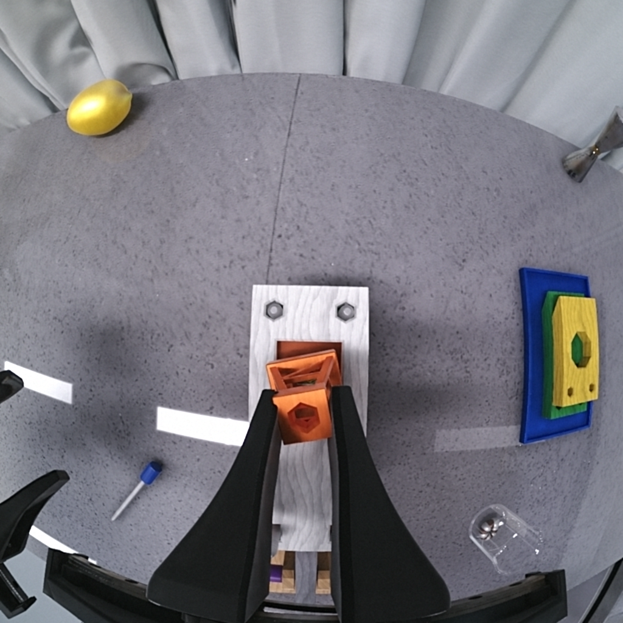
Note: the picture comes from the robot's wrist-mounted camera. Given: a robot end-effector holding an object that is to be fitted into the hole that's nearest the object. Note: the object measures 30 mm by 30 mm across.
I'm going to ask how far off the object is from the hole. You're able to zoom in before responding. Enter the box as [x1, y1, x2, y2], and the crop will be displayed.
[210, 300, 390, 480]
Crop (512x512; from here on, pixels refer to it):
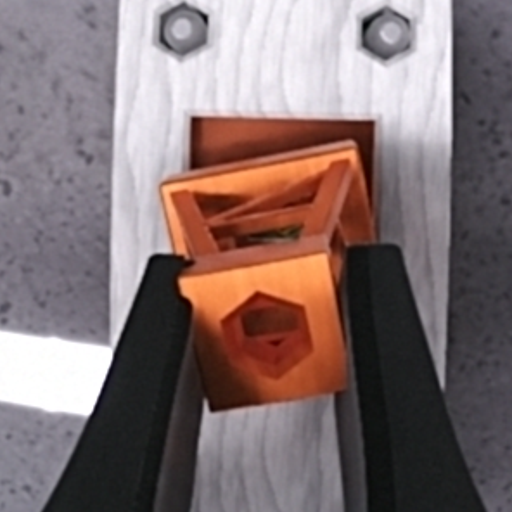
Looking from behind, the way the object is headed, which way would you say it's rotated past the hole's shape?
Counterclockwise.
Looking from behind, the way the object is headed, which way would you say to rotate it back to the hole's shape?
Clockwise.
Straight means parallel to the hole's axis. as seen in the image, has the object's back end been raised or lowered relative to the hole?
it's been lowered.
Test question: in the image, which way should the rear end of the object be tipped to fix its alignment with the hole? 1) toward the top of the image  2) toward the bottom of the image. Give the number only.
1
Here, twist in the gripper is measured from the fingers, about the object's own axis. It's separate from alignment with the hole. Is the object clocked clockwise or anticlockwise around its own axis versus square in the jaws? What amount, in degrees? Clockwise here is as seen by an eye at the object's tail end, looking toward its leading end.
12° anticlockwise
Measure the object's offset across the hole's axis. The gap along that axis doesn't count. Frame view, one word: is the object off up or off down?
down
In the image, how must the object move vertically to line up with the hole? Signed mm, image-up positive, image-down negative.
+5.7 mm
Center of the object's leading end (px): [278, 249]
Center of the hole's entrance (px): [280, 211]
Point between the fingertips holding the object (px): [275, 275]
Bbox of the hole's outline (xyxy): [181, 111, 380, 308]
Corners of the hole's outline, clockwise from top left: [186, 111], [380, 116], [375, 308], [181, 303]
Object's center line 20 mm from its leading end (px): [273, 284]
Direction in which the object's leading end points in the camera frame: [0.02, 0.01, 1.00]
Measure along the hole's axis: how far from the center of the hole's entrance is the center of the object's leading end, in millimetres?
Can't tell exactly when looking along the axis: probably 0 to 10 mm. A look from the side would help.
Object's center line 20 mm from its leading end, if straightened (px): [276, 265]
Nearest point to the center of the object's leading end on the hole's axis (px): [280, 213]
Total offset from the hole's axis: 5.7 mm
